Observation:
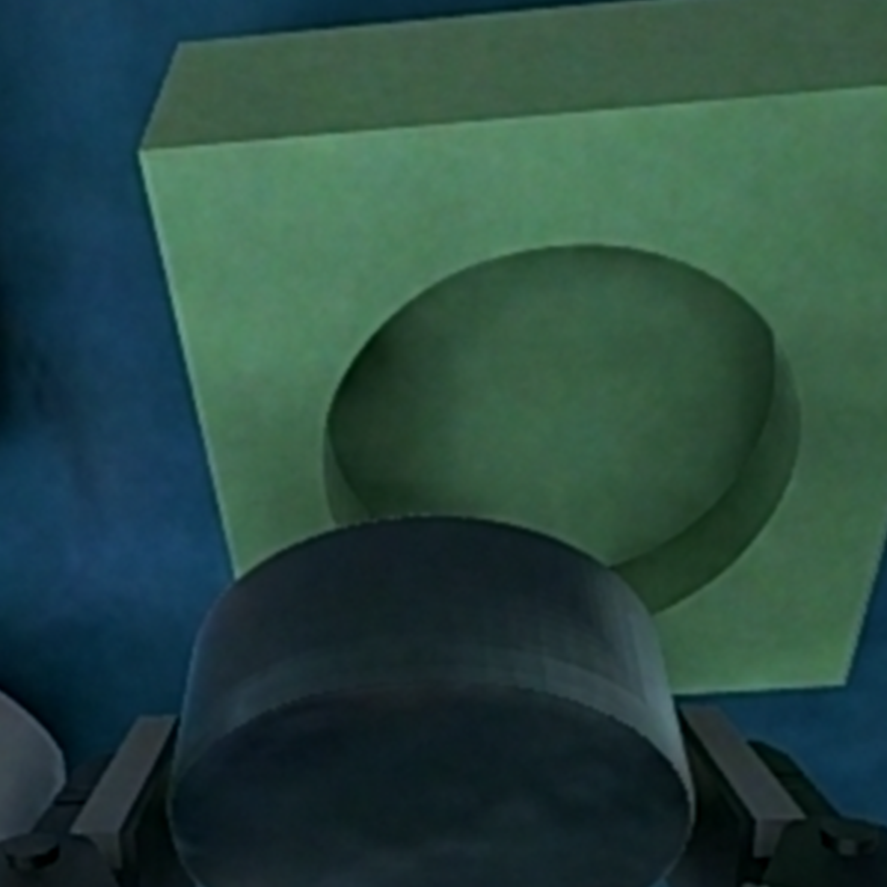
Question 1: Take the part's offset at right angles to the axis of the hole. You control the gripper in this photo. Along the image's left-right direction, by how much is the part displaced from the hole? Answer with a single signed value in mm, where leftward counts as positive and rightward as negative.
+21 mm

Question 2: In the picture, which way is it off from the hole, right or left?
left

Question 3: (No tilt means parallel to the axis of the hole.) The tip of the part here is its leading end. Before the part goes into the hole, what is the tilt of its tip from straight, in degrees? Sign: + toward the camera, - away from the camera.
+4°

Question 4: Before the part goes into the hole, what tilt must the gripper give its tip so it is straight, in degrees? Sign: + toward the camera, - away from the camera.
-4°

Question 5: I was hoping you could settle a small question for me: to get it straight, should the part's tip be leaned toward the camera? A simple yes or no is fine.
No

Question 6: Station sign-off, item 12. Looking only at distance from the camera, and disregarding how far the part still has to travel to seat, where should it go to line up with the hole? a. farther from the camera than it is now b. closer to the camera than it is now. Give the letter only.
b

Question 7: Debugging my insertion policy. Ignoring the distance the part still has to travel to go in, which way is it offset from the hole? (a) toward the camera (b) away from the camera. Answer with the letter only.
b

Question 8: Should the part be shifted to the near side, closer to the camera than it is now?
Yes
